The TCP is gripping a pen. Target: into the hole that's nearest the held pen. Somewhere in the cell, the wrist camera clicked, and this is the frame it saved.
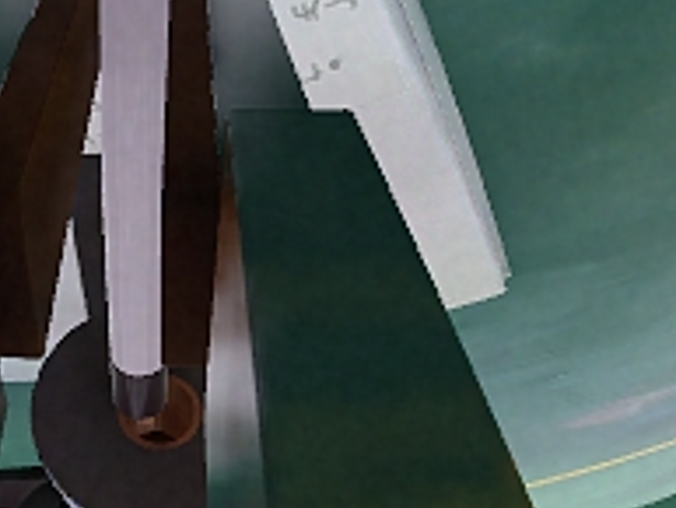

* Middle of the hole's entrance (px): [159, 411]
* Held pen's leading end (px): [140, 403]
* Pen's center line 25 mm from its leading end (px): [137, 294]
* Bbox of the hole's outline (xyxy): [124, 379, 194, 443]
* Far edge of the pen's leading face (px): [141, 383]
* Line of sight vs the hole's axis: 15 deg
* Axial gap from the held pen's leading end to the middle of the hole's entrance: 7 mm
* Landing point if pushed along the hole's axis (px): [140, 413]

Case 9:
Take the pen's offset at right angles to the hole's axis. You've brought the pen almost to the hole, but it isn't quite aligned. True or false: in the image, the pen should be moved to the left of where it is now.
False

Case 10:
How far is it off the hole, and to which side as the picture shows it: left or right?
3 mm to the left

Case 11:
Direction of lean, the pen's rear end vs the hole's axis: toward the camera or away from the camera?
Away

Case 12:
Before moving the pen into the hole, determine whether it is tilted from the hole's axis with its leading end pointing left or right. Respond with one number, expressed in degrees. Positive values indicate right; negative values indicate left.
2
